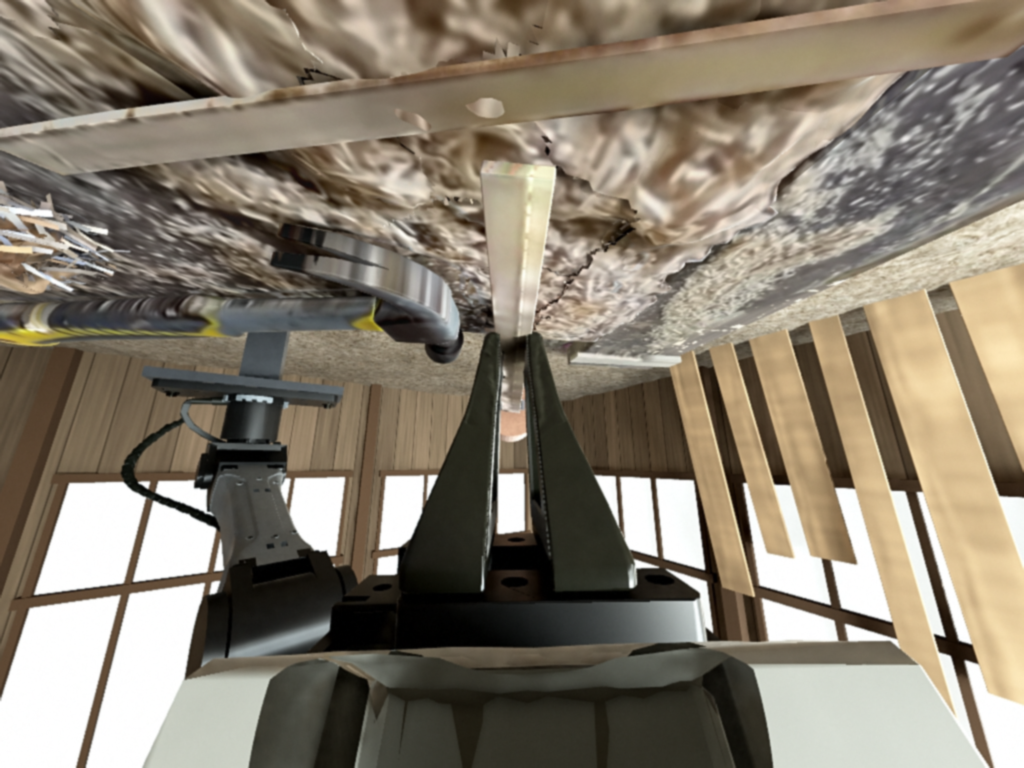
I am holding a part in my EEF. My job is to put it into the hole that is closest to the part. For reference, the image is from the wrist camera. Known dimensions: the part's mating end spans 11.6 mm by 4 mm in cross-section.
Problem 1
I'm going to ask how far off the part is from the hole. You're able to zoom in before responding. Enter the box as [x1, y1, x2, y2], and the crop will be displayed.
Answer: [450, 360, 550, 460]
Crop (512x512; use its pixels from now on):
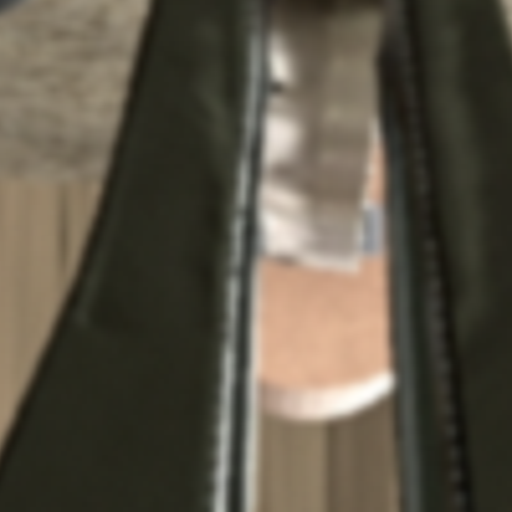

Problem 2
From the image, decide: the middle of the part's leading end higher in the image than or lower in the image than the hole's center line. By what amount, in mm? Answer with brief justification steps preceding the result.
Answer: Leading end at (313, 252), hole at (316, 229)
Gap along the axis ≈ 0.5 mm
Pushed straight in, it lands at (313, 253)
Its miss has a component of 23.6 px toward the bottom of the picture
Scale that way ≈ 8.35 px/mm
Offset = 23.6 / 8.35 = 2.8 mm
Final answer: Lower, 2.8 mm

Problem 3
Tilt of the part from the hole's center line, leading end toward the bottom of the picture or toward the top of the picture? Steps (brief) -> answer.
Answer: Leading end at (313, 252)
50 mm back along its center line: (317, 72)
If it were straight, that would be at (326, 162)
The difference has a component of 91.2 px toward the top of the picture
At about 10.92 px/mm, that's 91.2 / 10.92 = 8.4 mm
Its back end leans asin(8.4 / 50) = 10° that way, so its leading end points toward the bottom of the picture
Final answer: Down

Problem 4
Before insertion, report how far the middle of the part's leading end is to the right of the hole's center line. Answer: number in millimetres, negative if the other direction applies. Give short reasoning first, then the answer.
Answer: Leading end at (313, 252), hole at (316, 229)
Gap along the axis ≈ 0.5 mm
Pushed straight in, it lands at (313, 253)
Its miss has a component of 3.1 px to the left
Scale that way ≈ 8.44 px/mm
Offset = 3.1 / 8.44 = 0.4 mm
Final answer: -0.4

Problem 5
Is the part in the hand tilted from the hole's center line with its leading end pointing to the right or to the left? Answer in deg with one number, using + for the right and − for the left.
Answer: +1

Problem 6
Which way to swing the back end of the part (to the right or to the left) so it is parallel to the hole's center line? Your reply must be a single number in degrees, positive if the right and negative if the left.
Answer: +1
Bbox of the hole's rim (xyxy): [261, 207, 370, 251]
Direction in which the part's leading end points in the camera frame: [-0.01, 0.40, 0.92]
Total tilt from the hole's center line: 10°
